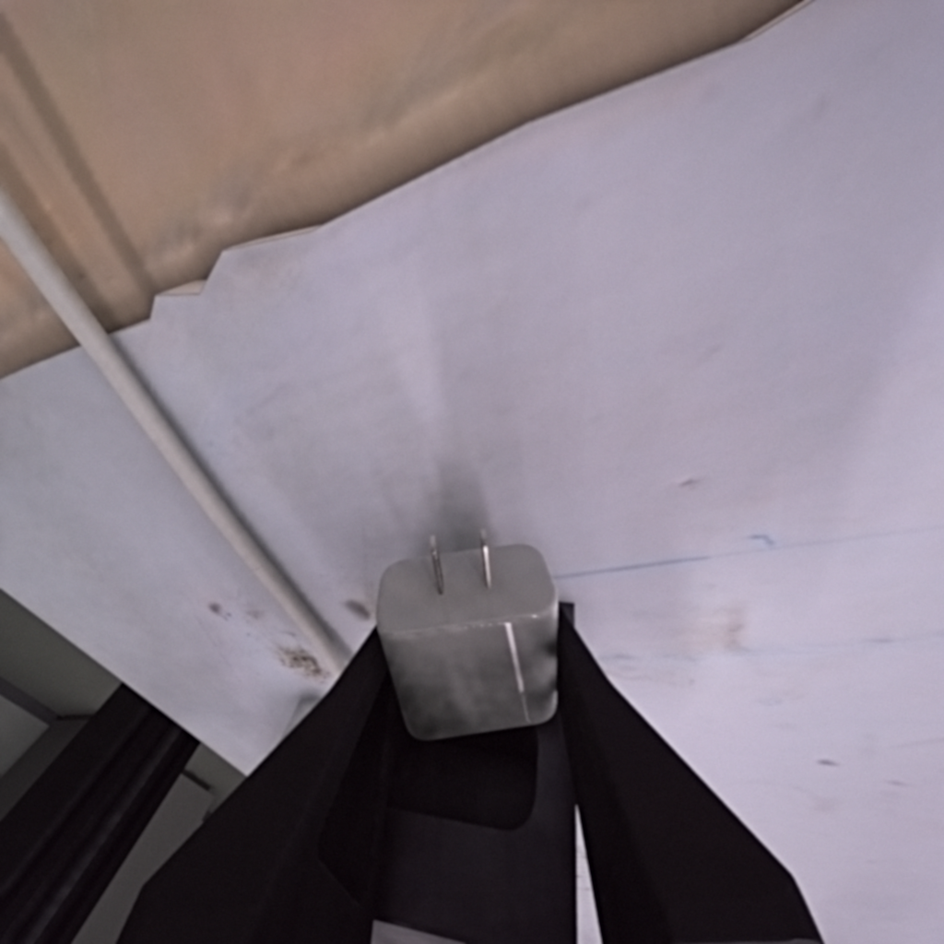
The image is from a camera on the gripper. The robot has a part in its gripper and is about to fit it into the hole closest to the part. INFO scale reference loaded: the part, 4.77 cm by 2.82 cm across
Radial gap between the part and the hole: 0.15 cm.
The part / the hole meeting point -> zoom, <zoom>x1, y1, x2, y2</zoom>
<zoom>170, 414, 700, 944</zoom>
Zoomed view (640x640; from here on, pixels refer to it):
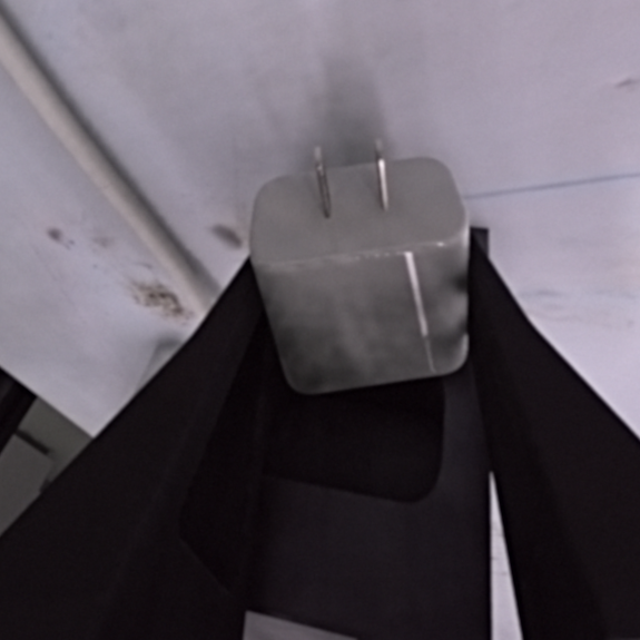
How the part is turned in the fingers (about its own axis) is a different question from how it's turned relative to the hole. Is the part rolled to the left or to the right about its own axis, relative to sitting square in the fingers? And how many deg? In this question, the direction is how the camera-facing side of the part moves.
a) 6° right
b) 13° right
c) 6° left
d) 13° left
a
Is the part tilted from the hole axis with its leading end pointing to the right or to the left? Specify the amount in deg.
0°
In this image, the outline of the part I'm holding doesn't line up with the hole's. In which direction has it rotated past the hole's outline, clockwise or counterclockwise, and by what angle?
Counterclockwise, 17°.
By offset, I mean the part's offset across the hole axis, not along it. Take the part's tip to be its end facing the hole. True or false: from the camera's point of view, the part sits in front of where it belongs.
False
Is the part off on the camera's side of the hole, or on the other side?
the other side
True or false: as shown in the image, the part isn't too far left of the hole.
True
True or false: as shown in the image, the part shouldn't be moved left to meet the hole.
False
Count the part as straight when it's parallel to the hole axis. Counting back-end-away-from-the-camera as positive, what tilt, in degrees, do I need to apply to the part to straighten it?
-4 degrees
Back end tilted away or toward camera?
away
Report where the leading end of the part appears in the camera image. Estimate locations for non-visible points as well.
(373, 336)
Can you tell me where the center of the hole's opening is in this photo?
(340, 410)
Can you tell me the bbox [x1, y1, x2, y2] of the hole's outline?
[231, 339, 444, 501]
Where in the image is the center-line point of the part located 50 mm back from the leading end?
(355, 199)
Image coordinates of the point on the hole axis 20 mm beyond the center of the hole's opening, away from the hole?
(331, 370)
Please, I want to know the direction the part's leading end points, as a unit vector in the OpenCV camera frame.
[0.09, 0.86, 0.50]
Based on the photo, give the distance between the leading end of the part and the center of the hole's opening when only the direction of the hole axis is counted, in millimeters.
2.9 mm
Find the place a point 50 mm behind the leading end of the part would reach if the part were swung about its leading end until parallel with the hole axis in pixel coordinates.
(358, 211)
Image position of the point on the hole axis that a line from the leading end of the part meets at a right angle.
(339, 405)
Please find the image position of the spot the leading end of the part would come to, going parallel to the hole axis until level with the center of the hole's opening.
(374, 342)
